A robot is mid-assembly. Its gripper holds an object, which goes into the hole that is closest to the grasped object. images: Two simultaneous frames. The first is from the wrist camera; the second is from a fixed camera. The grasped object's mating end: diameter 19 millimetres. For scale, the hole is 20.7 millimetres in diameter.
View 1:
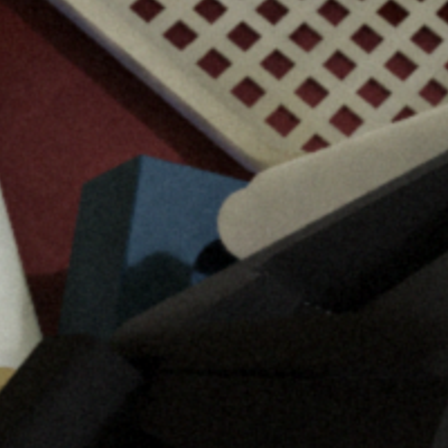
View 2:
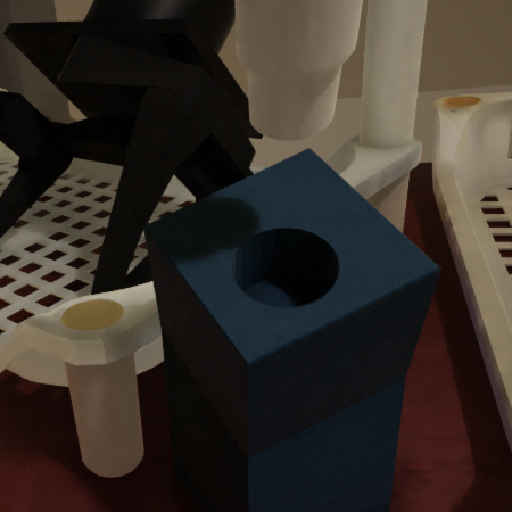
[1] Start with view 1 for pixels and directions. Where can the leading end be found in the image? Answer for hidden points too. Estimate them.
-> x=250, y=225
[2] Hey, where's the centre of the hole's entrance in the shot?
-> x=233, y=281
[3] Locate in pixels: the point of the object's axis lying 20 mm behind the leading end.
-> x=299, y=211
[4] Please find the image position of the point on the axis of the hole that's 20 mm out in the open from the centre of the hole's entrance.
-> x=274, y=273
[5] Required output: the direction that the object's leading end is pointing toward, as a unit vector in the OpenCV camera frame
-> [-0.47, 0.13, 0.87]
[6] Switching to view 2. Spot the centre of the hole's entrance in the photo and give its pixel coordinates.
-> x=284, y=266
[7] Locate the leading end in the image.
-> x=290, y=113
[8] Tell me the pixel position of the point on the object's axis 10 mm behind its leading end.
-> x=293, y=65
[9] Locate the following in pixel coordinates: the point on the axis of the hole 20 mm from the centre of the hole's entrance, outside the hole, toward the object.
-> x=288, y=194
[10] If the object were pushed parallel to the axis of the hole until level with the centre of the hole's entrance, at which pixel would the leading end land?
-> x=285, y=218
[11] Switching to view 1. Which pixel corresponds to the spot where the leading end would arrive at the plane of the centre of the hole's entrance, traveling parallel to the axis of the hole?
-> x=194, y=241
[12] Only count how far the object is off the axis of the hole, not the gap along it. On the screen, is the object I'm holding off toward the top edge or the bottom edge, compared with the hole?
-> top
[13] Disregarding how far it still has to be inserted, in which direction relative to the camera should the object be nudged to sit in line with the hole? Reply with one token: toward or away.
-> away
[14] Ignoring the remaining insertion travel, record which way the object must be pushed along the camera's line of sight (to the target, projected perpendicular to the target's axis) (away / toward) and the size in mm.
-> Away, 6.9 mm
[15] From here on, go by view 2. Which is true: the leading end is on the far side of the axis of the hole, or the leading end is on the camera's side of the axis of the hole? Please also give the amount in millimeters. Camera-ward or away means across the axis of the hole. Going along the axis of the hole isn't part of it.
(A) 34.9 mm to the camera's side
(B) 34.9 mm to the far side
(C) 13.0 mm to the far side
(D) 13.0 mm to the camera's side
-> C
